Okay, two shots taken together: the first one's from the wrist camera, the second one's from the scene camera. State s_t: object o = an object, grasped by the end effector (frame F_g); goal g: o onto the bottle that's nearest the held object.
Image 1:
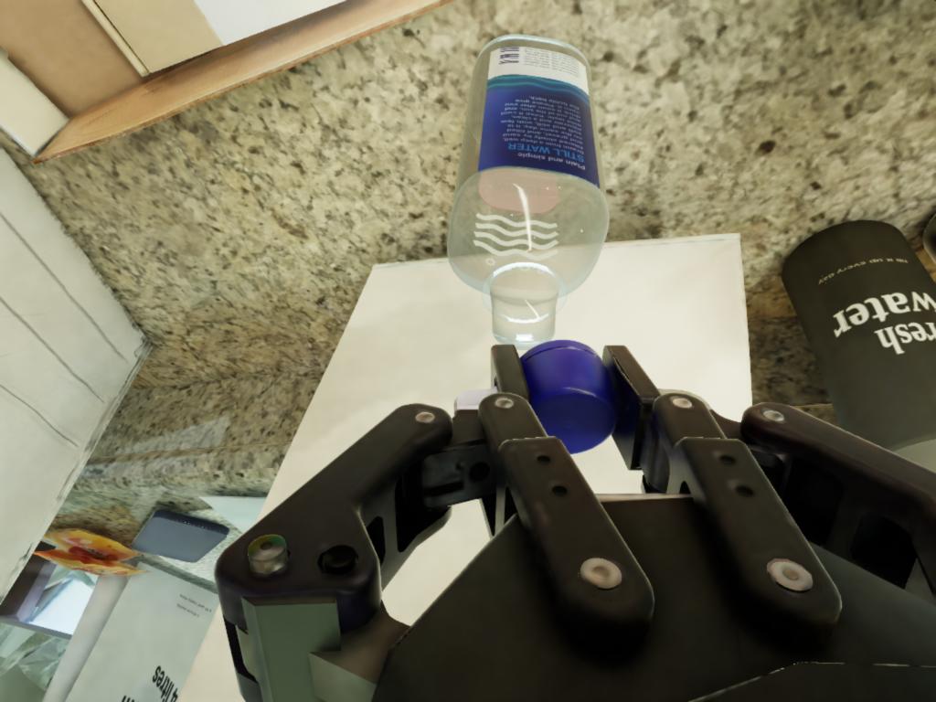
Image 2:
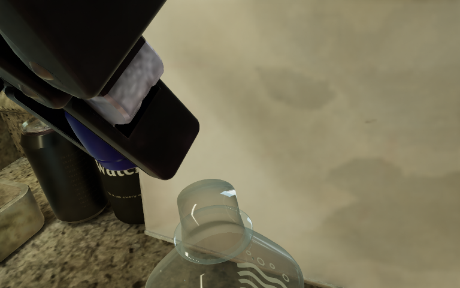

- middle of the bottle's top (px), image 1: (523, 331)
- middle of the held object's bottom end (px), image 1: (557, 373)
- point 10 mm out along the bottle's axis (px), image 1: (523, 352)
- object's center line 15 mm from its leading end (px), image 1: (564, 408)
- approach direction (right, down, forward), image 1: [0.07, -0.79, 0.61]
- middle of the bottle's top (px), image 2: (206, 195)
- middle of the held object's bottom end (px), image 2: (140, 142)
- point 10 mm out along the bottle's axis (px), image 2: (202, 174)
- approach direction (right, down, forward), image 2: [0.12, 0.87, 0.49]
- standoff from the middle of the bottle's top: 30 mm
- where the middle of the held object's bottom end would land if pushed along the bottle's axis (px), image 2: (159, 211)
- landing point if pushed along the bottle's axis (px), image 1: (555, 303)

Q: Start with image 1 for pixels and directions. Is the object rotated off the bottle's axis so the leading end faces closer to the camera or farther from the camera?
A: farther

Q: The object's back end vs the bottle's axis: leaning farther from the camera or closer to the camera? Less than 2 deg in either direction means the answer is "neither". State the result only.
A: closer

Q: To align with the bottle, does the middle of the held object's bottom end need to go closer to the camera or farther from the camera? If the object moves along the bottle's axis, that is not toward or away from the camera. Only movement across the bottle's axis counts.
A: farther
